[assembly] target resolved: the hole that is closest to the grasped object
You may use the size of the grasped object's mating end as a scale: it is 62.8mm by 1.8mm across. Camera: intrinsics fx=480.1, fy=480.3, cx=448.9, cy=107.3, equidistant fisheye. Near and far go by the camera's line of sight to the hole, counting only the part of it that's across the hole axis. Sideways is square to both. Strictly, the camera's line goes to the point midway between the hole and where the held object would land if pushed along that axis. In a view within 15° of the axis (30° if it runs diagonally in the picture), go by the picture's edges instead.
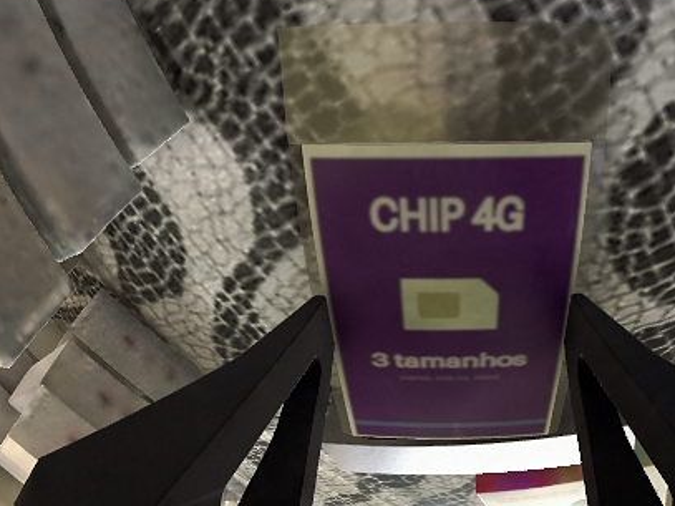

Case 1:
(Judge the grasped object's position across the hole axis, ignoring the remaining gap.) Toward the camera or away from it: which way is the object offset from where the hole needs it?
Toward
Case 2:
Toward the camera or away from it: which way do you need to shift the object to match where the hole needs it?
Away
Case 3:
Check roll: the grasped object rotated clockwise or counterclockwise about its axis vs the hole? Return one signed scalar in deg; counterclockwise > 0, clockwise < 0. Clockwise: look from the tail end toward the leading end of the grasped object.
5.1
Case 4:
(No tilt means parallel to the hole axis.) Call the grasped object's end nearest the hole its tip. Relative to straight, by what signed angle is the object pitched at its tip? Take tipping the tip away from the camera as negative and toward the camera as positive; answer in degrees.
+1.7°
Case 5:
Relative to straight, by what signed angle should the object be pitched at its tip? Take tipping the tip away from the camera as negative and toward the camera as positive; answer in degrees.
-1.7°
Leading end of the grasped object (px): [450, 436]
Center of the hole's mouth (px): [451, 435]
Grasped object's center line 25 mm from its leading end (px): [449, 383]
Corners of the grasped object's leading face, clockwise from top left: [349, 430], [551, 429], [552, 434], [348, 435]
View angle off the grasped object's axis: 35.3°
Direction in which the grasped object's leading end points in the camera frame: [0.01, 0.96, 0.27]
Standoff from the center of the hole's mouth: 15 mm
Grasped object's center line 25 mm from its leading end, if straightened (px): [428, 393]
